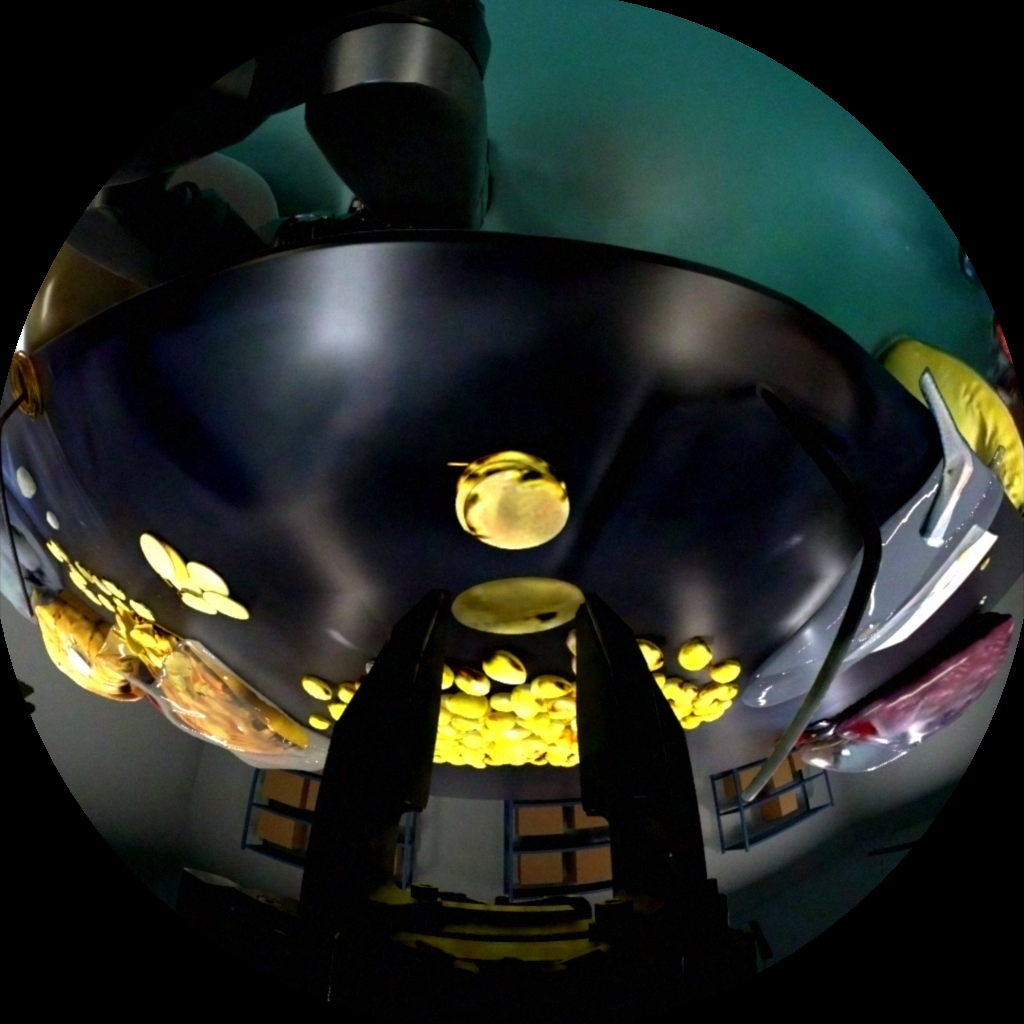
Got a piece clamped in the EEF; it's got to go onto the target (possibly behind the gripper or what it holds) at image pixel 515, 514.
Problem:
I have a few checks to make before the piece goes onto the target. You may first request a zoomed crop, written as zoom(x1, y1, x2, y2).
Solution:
zoom(370, 420, 670, 720)
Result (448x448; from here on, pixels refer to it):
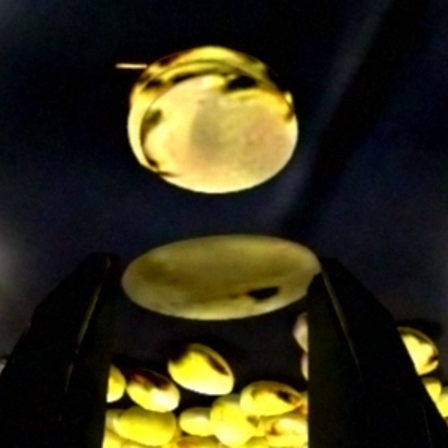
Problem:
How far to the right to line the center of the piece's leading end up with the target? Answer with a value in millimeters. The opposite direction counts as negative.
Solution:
-0.4
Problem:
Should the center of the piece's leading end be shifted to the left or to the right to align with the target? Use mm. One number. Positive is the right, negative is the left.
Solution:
-0.4
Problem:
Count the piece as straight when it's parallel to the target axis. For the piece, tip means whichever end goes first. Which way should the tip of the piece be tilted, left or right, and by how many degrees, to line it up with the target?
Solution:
Right, 3 degrees
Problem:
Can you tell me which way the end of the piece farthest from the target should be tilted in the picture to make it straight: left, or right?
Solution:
Left
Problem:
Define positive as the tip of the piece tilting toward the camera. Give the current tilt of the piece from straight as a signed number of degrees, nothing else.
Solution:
12
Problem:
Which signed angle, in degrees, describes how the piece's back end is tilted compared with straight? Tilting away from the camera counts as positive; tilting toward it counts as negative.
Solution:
+12°
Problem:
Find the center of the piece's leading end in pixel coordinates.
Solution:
(221, 272)
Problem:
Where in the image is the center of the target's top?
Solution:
(217, 141)
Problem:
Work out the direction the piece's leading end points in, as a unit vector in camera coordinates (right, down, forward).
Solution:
[-0.06, -0.80, 0.60]
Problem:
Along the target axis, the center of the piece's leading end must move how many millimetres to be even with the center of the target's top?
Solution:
33.4 mm
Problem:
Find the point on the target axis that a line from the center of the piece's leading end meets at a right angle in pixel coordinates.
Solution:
(218, 273)
